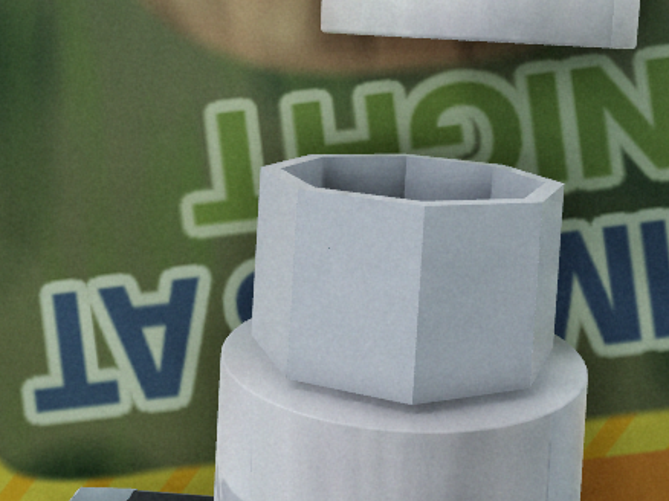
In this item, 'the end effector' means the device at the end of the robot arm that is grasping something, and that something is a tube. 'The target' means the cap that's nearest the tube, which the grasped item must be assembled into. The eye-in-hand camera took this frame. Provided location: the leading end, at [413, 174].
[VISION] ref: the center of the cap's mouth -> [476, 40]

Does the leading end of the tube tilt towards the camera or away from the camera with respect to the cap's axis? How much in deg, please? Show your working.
Leading end at [413, 174]
20 mm back along its center line: [399, 423]
If it were straight, that would be at [400, 423]
The difference has a component of 0.1 px away from the camera
At about 5.56 px/mm, that's 0.1 / 5.56 = 0.0 mm
Its tail end leans asin(0.0 / 20) = 0° that way
Answer: 0°
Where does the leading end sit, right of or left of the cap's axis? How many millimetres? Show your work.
Leading end at [413, 174], cap at [476, 40]
Gap along the axis ≈ 10.8 mm
Pushed straight in, it lands at [421, 37]
Its miss has a component of 54.7 px left
Scale that way ≈ 11.67 px/mm
Offset = 54.7 / 11.67 = 4.7 mm
Answer: 4.7 mm left
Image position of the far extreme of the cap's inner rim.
[472, 40]
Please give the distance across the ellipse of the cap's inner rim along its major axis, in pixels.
274
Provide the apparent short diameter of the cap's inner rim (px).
0
